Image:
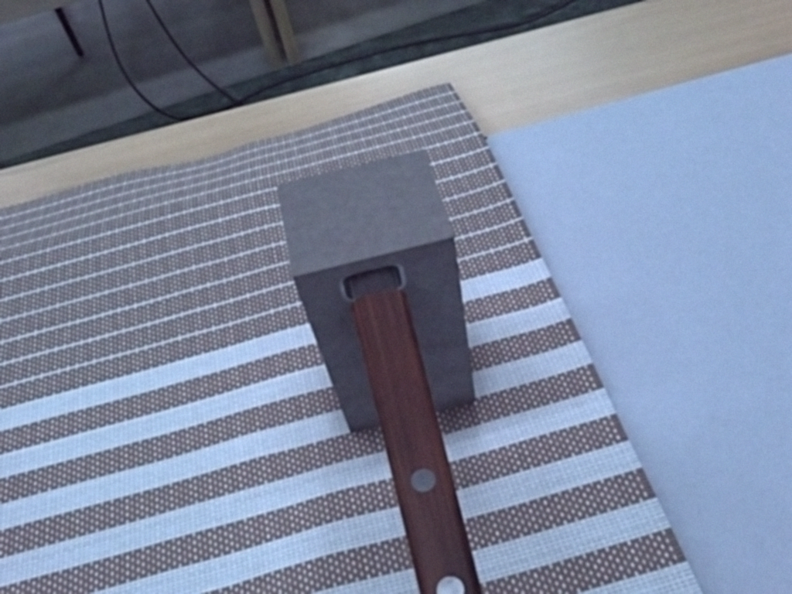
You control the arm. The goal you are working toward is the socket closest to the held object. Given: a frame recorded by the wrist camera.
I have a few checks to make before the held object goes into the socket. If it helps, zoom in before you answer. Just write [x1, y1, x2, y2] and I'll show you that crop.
[230, 140, 540, 450]
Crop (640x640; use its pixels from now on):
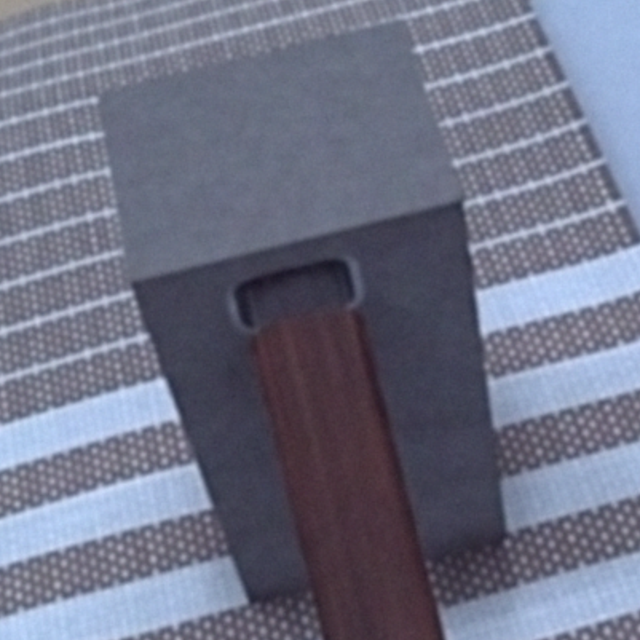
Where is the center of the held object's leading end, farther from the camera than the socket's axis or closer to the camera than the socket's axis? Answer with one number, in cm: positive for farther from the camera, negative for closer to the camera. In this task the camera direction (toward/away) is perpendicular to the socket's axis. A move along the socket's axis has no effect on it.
-0.51
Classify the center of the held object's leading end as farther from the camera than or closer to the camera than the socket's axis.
closer
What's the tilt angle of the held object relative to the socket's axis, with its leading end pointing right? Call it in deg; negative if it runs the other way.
0
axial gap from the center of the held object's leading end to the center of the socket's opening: 1.18 cm
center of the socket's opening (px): [294, 294]
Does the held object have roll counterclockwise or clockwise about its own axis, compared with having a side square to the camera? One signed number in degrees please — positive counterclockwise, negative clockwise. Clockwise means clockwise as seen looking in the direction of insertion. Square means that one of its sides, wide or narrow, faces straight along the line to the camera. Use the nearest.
-1
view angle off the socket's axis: 49°
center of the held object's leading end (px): [307, 331]
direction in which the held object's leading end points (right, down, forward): [-0.20, -0.74, 0.64]
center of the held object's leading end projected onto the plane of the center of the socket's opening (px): [292, 270]
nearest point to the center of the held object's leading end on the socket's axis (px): [309, 354]
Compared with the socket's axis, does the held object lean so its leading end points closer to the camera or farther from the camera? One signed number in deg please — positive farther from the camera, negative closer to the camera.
0
